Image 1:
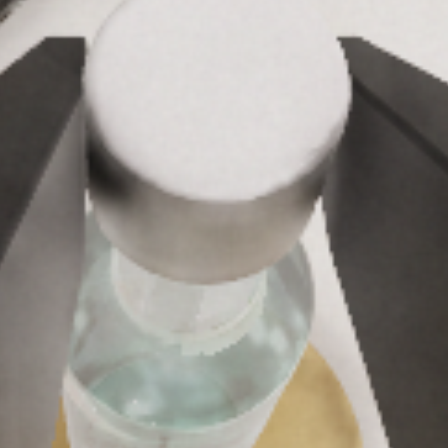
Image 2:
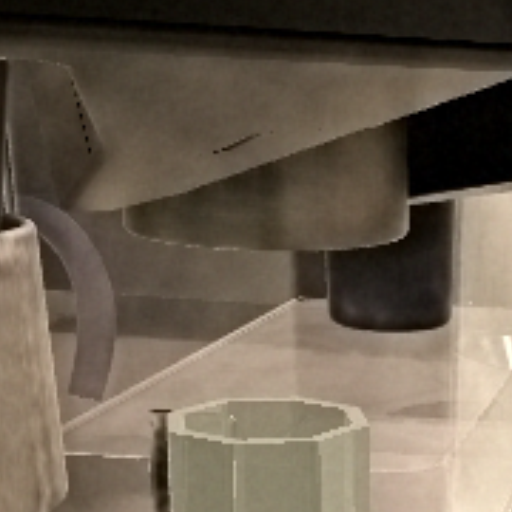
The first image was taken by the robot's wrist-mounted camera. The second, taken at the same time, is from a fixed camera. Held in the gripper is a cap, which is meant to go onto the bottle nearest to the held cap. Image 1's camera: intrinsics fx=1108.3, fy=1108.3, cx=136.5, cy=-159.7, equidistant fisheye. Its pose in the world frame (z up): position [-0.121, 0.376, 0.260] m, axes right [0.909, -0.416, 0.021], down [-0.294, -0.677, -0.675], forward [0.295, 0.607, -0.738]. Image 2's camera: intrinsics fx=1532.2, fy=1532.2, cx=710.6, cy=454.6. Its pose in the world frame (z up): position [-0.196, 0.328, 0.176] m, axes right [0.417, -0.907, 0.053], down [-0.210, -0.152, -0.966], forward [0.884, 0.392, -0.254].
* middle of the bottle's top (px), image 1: x=199, y=216
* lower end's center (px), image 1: x=202, y=177
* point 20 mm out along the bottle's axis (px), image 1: x=213, y=137
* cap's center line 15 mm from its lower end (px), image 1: x=213, y=108
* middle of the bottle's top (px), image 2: x=268, y=418
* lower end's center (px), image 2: x=269, y=230
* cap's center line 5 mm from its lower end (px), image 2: x=267, y=170
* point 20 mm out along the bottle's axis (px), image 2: x=263, y=191
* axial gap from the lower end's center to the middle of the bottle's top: 17.1 mm
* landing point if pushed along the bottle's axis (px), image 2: x=273, y=427
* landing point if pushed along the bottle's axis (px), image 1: x=191, y=240
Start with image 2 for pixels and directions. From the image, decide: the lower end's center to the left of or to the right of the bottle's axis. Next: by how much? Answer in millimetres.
0.4 mm right
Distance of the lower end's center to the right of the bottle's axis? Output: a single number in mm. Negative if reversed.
0.4
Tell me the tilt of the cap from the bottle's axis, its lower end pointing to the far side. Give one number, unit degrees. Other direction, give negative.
1
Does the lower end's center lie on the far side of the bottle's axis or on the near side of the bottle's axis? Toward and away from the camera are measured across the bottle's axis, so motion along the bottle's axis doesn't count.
near side
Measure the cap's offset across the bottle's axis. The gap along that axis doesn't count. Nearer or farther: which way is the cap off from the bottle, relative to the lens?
Nearer
